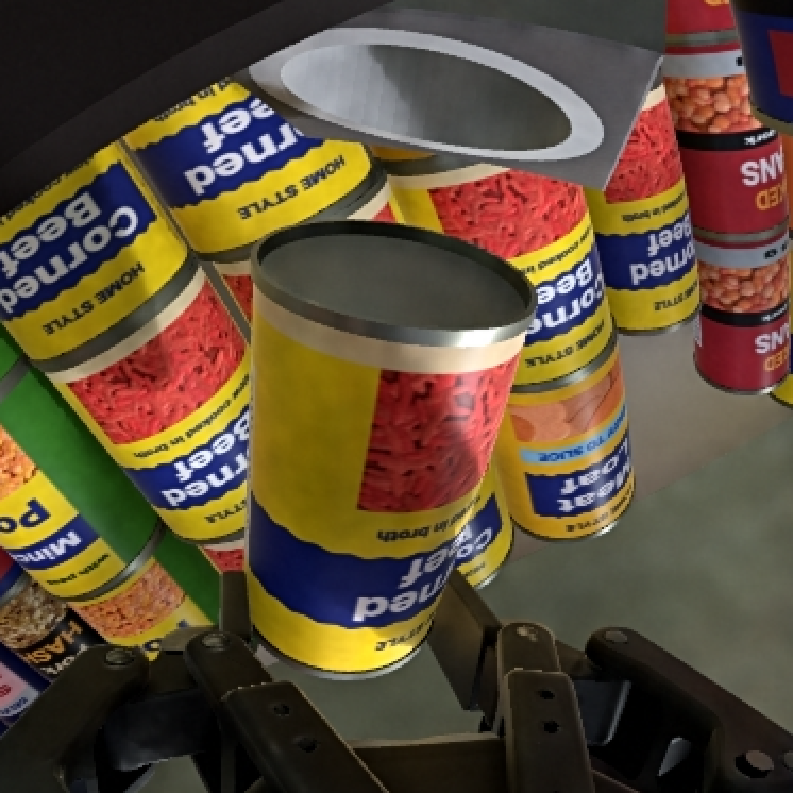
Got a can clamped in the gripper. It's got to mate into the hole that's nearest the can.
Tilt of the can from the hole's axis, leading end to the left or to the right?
left
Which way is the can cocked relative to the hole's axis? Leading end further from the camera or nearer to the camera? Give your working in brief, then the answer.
If it were straight, the can would be seen about 86° from end-on
It's seen about 110° from end-on
Its rear end leans 110 - 86 = 24° further from the camera, so its leading end points nearer to the camera
Answer: nearer
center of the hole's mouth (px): (425, 103)
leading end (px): (396, 263)
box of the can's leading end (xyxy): [250, 219, 538, 330]
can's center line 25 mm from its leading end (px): (378, 379)
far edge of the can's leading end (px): (400, 223)
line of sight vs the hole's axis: 72°
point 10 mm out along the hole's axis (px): (418, 153)
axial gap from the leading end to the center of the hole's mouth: 31.6 mm
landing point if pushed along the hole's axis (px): (423, 103)
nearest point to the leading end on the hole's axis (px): (398, 264)
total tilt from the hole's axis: 24°
